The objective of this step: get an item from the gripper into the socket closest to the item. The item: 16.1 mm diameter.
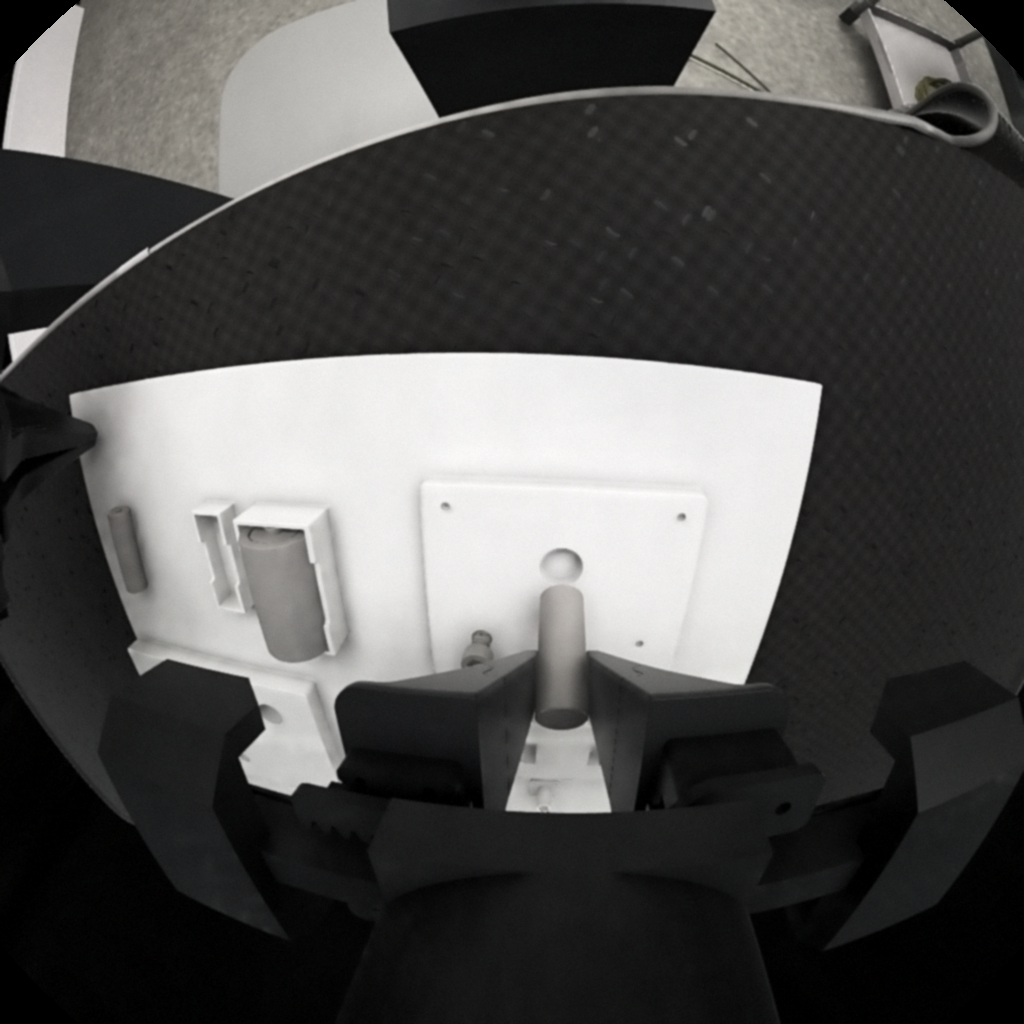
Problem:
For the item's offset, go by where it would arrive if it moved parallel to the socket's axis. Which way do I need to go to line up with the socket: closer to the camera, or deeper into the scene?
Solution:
Closer to the camera.
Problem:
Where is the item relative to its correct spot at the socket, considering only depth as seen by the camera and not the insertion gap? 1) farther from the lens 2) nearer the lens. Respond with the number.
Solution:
1
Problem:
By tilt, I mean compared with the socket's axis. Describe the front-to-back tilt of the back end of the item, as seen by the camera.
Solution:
Leaning away from the camera
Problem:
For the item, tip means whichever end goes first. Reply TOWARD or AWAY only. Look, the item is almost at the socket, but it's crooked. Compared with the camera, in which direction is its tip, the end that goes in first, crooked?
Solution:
TOWARD
